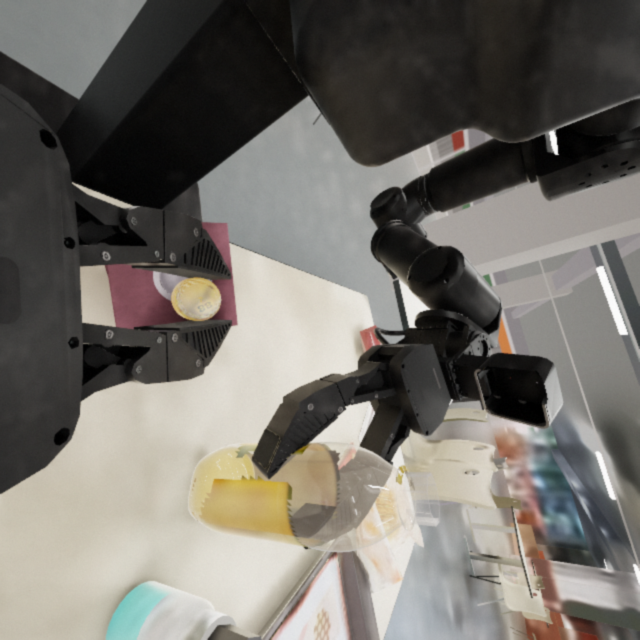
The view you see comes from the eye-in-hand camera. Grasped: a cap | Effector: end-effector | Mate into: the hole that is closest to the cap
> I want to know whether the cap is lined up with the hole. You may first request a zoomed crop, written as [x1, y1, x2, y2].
[120, 220, 260, 360]
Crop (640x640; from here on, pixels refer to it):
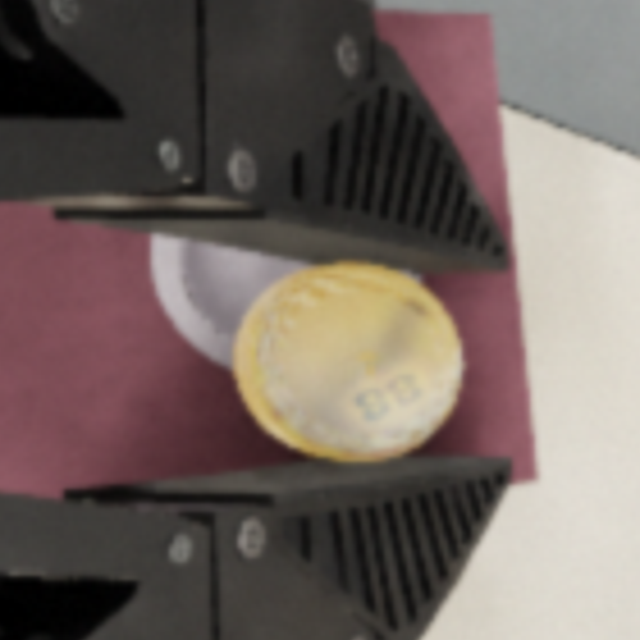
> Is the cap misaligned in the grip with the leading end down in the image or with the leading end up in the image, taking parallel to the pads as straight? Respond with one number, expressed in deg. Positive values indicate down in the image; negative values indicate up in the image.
-1
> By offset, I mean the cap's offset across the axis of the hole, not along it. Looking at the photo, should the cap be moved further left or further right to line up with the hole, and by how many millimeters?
Further left, 6.6 mm
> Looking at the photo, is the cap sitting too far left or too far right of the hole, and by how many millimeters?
Too far right, 6.6 mm
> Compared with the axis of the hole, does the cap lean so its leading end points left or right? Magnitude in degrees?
9° left
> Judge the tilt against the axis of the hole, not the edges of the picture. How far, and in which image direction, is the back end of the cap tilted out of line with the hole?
9° to the right
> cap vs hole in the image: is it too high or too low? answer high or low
low
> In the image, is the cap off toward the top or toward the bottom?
Bottom
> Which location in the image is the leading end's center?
(341, 362)
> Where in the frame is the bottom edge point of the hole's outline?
(295, 361)
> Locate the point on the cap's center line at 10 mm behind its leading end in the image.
(354, 362)
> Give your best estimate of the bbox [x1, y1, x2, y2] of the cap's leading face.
[233, 266, 439, 457]
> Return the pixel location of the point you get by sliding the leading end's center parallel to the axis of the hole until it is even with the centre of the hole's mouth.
(339, 362)
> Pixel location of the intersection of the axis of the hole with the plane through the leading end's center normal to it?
(291, 256)
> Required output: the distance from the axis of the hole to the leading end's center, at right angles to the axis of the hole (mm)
17.9
